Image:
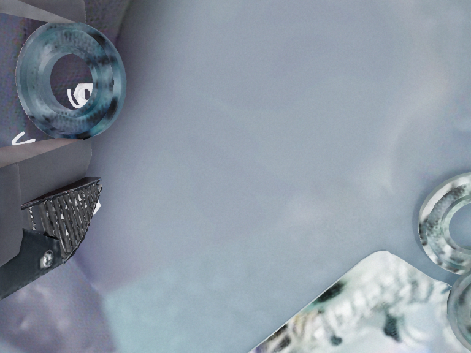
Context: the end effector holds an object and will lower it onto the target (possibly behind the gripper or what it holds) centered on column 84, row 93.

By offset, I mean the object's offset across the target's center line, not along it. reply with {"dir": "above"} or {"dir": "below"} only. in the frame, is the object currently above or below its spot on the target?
{"dir": "above"}
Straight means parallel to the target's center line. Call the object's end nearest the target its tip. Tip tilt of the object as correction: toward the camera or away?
As correction, the tip should be tilted 9° away from the camera.
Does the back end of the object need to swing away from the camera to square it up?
No
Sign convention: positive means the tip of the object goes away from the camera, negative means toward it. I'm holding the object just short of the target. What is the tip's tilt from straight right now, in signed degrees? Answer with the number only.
-9
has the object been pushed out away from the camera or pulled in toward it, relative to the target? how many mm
pushed out away from the camera, 1.9 mm
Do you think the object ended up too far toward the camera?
No
